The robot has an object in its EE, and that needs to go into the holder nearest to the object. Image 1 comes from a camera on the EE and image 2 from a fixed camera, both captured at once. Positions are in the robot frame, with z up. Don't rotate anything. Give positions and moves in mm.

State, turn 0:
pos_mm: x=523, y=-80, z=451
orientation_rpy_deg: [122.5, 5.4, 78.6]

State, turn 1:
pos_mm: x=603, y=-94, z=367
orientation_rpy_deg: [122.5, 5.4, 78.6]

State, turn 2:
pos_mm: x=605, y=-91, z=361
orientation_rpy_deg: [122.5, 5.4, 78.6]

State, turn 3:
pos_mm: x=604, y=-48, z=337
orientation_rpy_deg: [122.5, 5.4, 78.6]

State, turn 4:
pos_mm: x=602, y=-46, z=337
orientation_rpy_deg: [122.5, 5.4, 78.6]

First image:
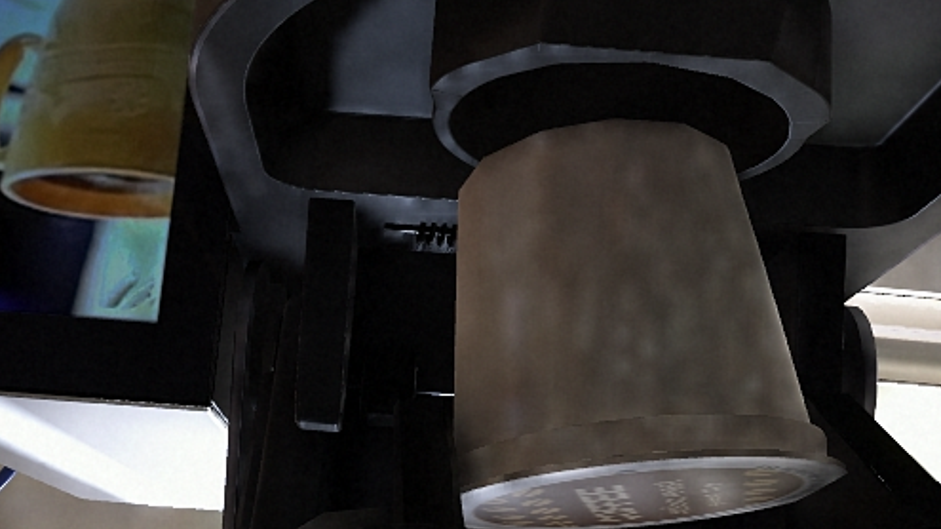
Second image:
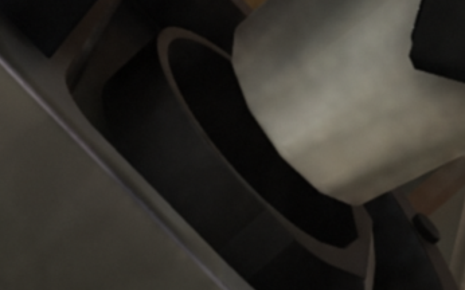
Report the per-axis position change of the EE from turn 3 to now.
x=-2, y=2, z=0
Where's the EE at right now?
x=602, y=-46, z=337
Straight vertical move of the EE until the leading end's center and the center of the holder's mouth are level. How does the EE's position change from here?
x=0, y=0, z=-8
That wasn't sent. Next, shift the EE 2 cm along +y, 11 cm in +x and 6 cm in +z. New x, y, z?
x=712, y=-26, z=397
